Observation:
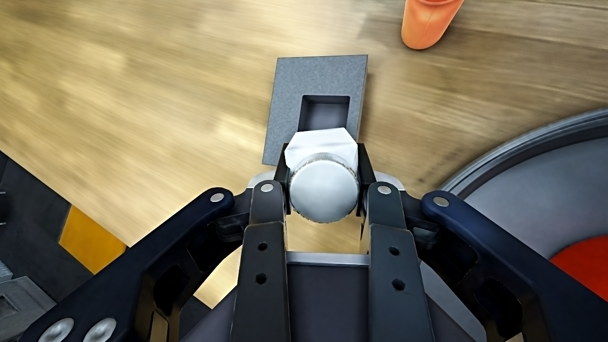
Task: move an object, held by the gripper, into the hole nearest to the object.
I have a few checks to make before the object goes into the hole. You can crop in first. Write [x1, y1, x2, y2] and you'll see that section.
[220, 10, 450, 240]
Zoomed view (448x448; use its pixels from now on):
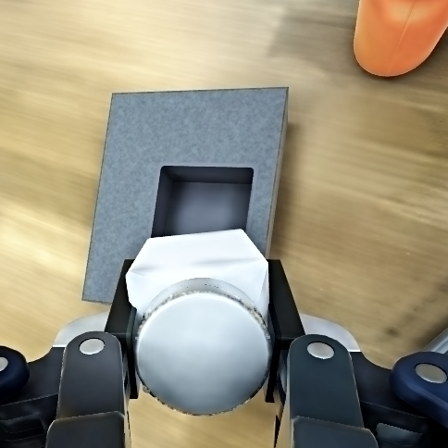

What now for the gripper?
Swing the object's top 11 degrees to the left and 24 degrees toward the top of the picture, pivoting on its leading end. Turn it 11 degrees clockwise, as seen from its top. Shift the object 3.3 mm to the left and 31.5 mm toward the top of the picture. Then push it straight in.

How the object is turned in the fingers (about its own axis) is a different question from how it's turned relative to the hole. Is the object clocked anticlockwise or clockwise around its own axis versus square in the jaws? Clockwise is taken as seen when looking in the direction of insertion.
anticlockwise

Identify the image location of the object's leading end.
(198, 280)

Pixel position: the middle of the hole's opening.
(199, 213)

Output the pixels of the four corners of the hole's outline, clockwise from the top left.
(161, 165), (254, 167), (240, 264), (148, 256)

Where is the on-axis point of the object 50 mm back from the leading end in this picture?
(201, 333)

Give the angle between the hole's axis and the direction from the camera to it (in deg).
21 degrees

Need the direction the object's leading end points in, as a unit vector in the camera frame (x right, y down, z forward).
[0.07, -0.35, 0.93]

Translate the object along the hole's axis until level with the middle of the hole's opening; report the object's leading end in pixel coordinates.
(207, 286)
